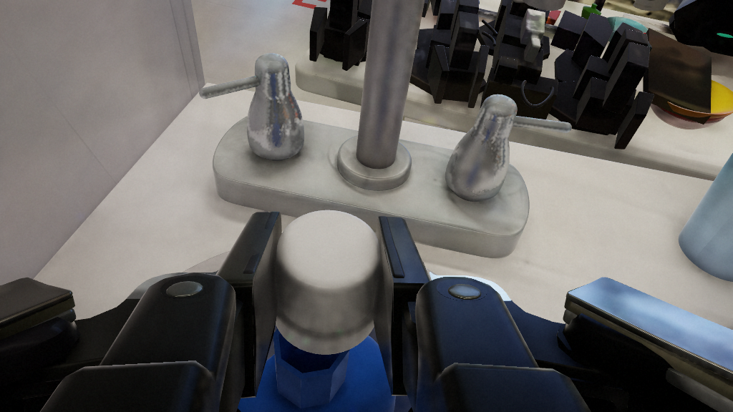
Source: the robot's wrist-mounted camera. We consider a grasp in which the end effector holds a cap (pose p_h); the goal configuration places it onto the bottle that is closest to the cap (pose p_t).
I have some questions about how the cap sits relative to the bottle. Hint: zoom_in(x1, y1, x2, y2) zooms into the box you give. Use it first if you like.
zoom_in(200, 192, 420, 412)
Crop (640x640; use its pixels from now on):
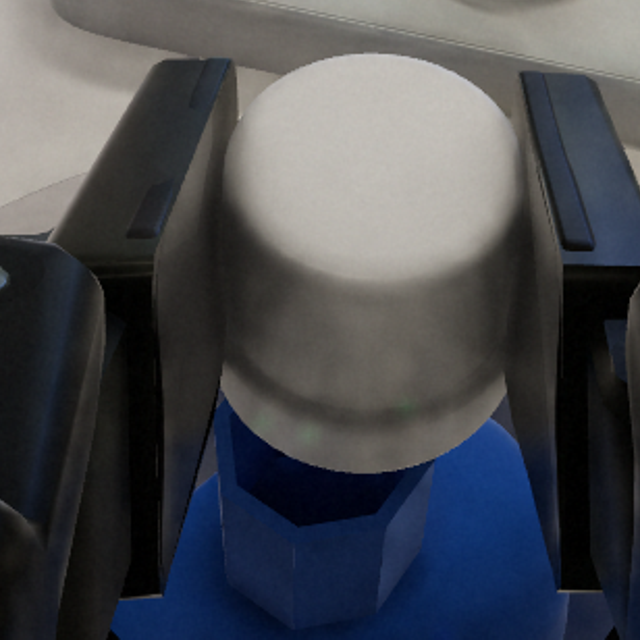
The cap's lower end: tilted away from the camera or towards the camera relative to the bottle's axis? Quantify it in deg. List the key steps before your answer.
If it were straight, the cap would be seen about 32° from end-on
It's seen about 32° from end-on
Its top leans 32 - 32 = 0°
Answer: 0°
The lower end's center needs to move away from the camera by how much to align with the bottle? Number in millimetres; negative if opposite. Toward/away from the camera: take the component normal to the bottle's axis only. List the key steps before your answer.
Lower end at x=366, y=330, bottle at x=323, y=434
Gap along the axis ≈ 14.2 mm
Pushed straight on, it lands at x=361, y=416
Its miss has a component of 19.1 px away from the camera
Scale that way ≈ 10.2 px/mm
Offset = 19.1 / 10.2 = 1.9 mm
Answer: -1.9
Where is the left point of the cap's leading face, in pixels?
x=211, y=326
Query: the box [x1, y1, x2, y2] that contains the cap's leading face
[210, 206, 517, 475]
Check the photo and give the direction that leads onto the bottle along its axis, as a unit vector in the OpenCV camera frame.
[-0.10, 0.70, 0.71]
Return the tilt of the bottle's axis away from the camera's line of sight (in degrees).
28
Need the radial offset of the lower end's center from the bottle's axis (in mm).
3.8
